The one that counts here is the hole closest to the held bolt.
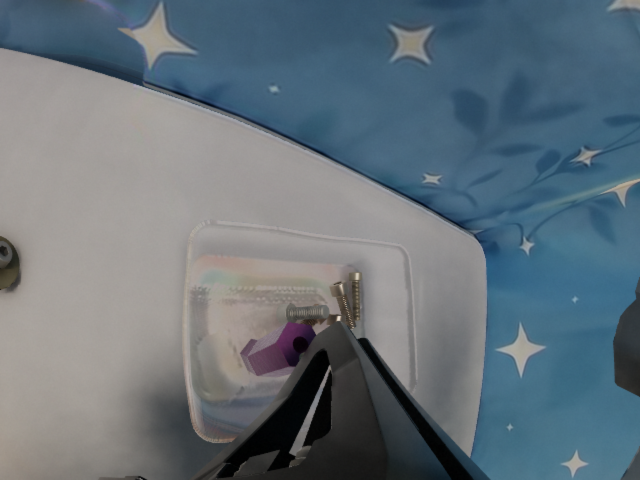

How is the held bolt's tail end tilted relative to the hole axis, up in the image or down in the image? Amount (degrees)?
Unclear from this view: somewhere between 21 degrees up and 14 degrees down. I'd look again from closer, or from another side.
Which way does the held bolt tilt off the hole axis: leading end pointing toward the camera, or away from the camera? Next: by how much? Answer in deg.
Hard to tell from this view: probably between 17 degrees toward and 18 degrees away. A closer look or another angle would help.
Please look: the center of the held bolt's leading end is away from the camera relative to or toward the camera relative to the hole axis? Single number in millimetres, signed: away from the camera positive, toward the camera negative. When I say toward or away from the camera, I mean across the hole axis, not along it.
-3.2
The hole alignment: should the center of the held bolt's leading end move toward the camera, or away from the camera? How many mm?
3.2 mm away
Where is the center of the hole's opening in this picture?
(300, 344)
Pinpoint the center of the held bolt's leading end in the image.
(303, 359)
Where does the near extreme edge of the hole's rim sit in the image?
(293, 347)
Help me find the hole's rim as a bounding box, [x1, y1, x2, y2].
[292, 336, 308, 353]
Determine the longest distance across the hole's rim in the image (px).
18
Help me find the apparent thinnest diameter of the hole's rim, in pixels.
15
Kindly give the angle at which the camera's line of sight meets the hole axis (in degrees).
32
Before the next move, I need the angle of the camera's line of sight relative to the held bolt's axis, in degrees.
39
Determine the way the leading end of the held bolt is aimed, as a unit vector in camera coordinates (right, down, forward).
[-0.65, 0.46, 0.61]
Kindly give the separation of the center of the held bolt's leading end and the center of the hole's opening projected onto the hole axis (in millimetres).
2.6
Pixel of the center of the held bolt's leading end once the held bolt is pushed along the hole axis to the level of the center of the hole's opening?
(300, 360)
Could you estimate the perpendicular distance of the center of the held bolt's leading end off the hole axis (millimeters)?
7.4
